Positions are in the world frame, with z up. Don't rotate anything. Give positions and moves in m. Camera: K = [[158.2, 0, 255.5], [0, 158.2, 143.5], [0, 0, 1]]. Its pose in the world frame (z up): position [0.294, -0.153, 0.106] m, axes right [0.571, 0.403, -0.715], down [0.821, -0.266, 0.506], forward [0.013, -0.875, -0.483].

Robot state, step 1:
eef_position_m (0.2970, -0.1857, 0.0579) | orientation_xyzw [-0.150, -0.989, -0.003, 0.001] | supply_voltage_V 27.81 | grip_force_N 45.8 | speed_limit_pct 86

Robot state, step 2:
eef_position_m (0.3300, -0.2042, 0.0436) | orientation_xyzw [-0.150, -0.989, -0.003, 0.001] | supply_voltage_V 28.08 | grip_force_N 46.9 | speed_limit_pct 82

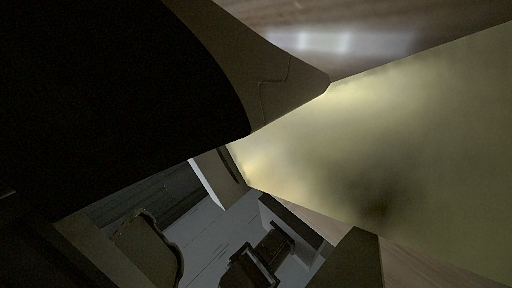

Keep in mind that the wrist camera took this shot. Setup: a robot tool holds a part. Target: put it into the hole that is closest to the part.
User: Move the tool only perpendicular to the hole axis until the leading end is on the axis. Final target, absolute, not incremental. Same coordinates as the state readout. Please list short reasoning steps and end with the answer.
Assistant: Now at (0.3300, -0.2042, 0.0436)
Move by (-0.0065, 0.0020, 0.0082)
x: 0.3300 - 0.0065 = 0.3235
y: -0.2042 + 0.0020 = -0.2022
z: 0.0436 + 0.0082 = 0.0518
So: (0.3235, -0.2022, 0.0518)
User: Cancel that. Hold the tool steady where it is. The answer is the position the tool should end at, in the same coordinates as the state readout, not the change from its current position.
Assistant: (0.3300, -0.2042, 0.0436)
